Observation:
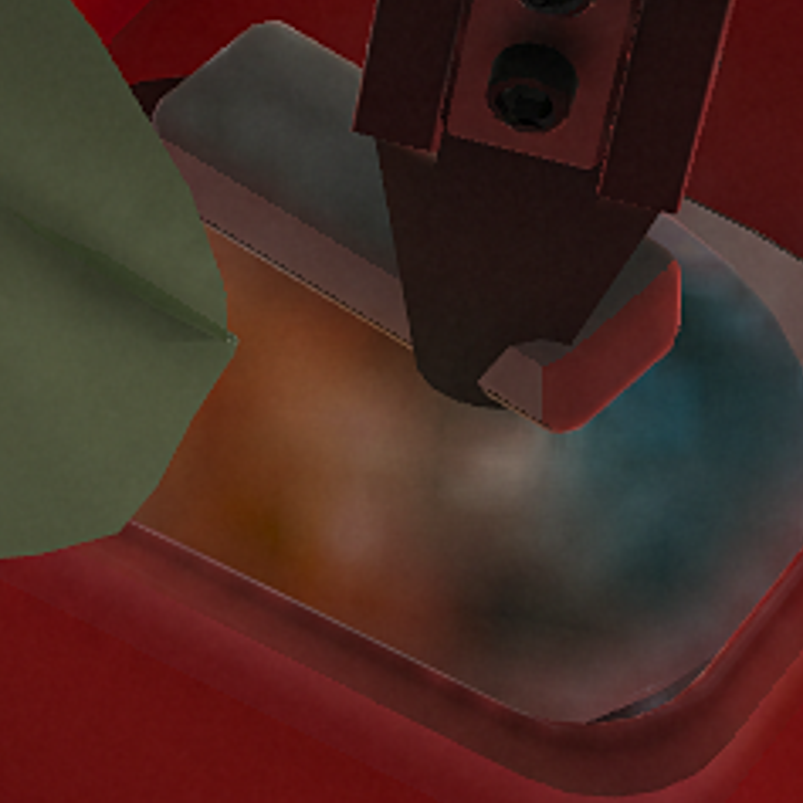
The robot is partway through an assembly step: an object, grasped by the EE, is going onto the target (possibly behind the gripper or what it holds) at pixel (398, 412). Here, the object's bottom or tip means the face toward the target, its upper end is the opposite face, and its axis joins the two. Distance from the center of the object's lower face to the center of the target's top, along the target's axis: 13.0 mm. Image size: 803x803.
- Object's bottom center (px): (413, 274)
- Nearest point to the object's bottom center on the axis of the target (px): (407, 276)
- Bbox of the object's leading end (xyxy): [143, 99, 688, 456]
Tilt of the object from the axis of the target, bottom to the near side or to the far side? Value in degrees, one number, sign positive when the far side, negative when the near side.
-1
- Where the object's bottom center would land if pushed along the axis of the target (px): (404, 410)
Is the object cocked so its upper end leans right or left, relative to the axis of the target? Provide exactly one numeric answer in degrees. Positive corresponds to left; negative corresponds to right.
3
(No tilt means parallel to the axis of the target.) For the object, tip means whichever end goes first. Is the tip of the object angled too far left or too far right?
Too far right
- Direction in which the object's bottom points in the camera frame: [-0.01, 0.71, 0.70]
